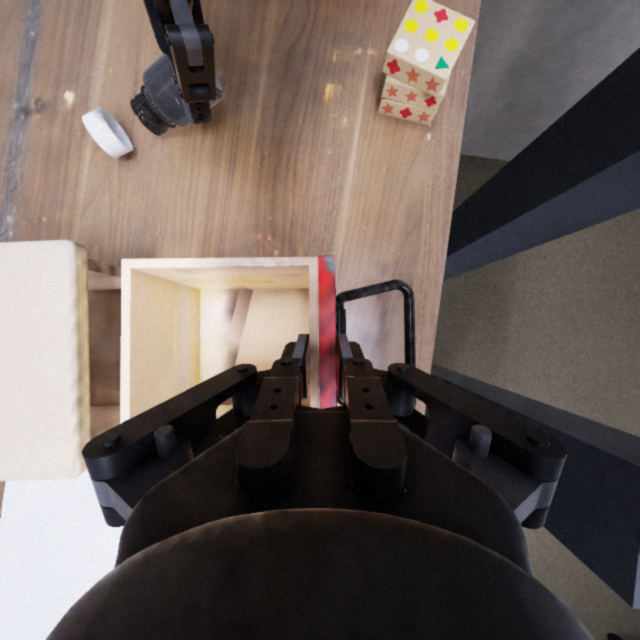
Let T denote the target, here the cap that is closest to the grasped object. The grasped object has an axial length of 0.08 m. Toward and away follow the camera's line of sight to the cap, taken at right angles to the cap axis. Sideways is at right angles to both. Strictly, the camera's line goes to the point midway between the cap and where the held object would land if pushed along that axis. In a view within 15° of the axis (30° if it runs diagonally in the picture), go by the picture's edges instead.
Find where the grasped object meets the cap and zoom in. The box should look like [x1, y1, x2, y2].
[70, 70, 240, 240]
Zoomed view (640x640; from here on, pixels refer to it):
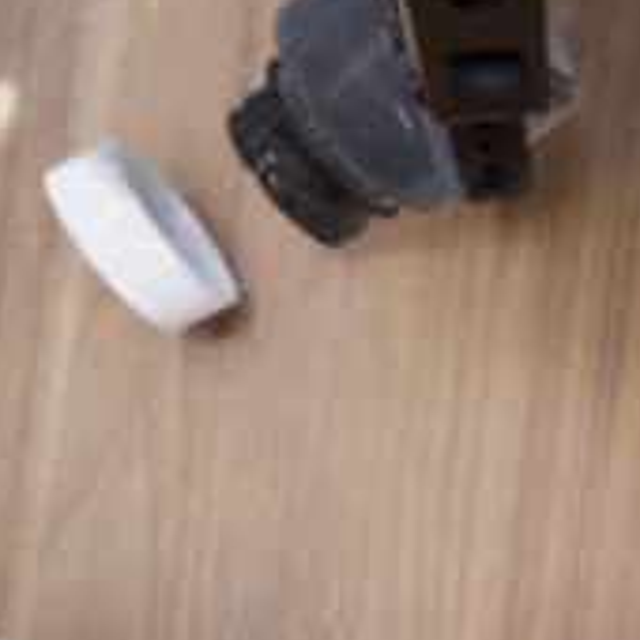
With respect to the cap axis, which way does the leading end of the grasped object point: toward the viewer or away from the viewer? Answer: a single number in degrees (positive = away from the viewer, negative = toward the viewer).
15.7
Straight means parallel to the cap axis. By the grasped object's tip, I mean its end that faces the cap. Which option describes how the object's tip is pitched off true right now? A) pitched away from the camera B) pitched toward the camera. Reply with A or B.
A
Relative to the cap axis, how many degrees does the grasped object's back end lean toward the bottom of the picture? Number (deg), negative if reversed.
-9.2
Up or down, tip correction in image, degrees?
Up 9.2°
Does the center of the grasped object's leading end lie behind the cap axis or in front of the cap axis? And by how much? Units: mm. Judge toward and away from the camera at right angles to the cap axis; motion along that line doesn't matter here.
Unclear from this view: somewhere between 5.0 mm in front and 10.0 mm behind. I'd look again from closer, or from another side.
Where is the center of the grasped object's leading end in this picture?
(289, 182)
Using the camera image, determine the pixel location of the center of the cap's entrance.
(178, 224)
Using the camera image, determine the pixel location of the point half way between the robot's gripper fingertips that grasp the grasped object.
(449, 77)
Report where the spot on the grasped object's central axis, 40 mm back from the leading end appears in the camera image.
(397, 88)
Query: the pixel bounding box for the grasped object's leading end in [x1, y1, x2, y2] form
[224, 111, 346, 249]
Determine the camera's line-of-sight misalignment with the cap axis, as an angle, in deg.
74.6°
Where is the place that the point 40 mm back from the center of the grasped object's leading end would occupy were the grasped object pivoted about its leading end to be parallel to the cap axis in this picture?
(424, 114)
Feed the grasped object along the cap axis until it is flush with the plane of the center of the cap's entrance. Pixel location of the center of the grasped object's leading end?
(188, 232)
